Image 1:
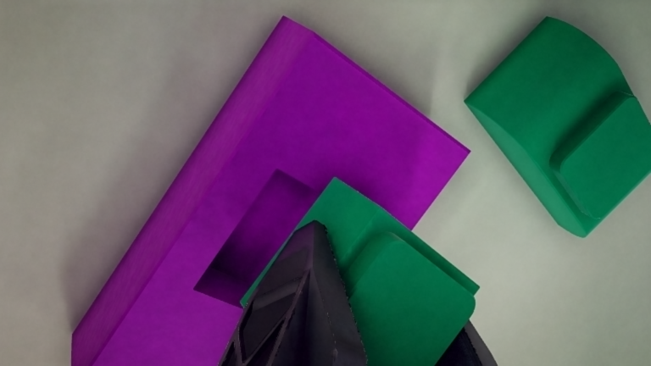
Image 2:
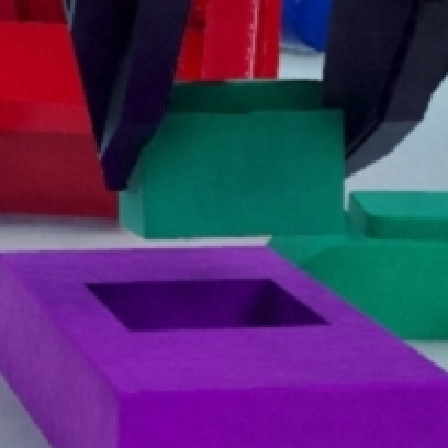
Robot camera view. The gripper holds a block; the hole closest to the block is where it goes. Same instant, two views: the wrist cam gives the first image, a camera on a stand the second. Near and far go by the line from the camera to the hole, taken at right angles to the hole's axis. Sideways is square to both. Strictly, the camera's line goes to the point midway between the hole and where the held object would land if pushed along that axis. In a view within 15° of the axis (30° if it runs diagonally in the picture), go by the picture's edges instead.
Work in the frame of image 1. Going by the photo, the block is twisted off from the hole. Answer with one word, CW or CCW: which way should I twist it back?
CCW
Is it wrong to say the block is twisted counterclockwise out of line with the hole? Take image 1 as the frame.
Yes
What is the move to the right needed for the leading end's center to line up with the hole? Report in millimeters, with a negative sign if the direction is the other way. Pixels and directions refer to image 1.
-6.6
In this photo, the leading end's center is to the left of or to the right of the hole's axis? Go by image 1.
Right
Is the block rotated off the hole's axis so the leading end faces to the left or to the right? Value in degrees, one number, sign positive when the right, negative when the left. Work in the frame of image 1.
-6
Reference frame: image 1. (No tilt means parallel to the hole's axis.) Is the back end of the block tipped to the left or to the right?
right
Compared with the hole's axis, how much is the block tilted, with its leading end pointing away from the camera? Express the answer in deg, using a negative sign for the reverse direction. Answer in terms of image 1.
4
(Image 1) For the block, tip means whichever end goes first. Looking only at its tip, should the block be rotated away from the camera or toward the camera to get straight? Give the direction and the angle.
Toward the camera, 4°
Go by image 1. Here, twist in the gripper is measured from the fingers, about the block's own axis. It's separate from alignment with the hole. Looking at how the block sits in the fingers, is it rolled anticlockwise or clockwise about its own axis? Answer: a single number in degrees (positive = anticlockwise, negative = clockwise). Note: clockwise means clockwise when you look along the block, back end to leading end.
-6
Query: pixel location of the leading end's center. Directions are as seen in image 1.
[339, 274]
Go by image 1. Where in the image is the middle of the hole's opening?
[292, 257]
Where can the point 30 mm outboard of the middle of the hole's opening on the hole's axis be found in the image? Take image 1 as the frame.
[343, 343]
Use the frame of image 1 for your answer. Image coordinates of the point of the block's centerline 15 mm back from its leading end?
[374, 308]
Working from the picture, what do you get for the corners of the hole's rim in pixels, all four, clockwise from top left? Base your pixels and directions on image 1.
[276, 168], [383, 228], [305, 333], [192, 289]
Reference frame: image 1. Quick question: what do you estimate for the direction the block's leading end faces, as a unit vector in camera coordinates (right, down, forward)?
[-0.41, -0.29, 0.86]
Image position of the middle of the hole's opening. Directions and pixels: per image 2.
[203, 303]
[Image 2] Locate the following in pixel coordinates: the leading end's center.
[227, 229]
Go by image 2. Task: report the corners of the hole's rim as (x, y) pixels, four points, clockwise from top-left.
[82, 283], [269, 278], [332, 325], [129, 331]
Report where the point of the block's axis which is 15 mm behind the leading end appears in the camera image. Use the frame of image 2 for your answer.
[225, 134]
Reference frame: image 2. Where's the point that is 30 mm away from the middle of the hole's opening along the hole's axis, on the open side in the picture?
[211, 114]
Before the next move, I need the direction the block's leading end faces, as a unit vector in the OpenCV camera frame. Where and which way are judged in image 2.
[0.03, 0.99, 0.14]
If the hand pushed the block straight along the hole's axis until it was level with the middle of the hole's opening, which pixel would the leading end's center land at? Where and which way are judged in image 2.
[224, 295]
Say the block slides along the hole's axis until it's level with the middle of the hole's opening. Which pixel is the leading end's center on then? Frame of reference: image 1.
[321, 248]
